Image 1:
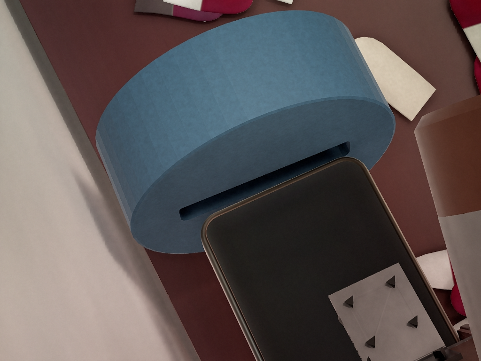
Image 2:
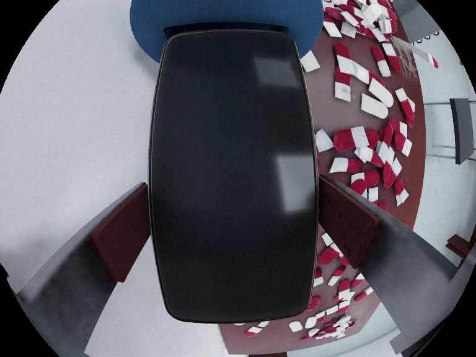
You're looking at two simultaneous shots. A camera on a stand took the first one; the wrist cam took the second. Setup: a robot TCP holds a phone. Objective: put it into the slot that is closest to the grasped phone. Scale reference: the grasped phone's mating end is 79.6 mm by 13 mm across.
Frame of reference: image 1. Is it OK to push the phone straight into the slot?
Not yet. Move the phone 2.8 mm left. Then push it straight in.
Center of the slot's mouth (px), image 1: (265, 181)
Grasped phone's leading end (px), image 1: (276, 189)
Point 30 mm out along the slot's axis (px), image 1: (292, 239)
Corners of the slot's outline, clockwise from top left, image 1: (178, 209), (350, 140), (349, 154), (182, 222)
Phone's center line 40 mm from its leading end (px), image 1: (315, 266)
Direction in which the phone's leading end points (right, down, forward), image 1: [-0.41, -0.83, 0.38]
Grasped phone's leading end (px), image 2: (229, 34)
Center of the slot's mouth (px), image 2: (225, 30)
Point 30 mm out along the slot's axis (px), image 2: (223, 60)
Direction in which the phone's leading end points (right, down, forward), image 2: [-0.03, -1.00, 0.04]
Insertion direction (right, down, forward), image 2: [0.00, -1.00, 0.06]
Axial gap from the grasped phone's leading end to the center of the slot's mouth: 5.4 mm
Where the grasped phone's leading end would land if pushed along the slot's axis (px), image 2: (229, 29)
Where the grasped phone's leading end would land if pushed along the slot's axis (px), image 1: (271, 178)
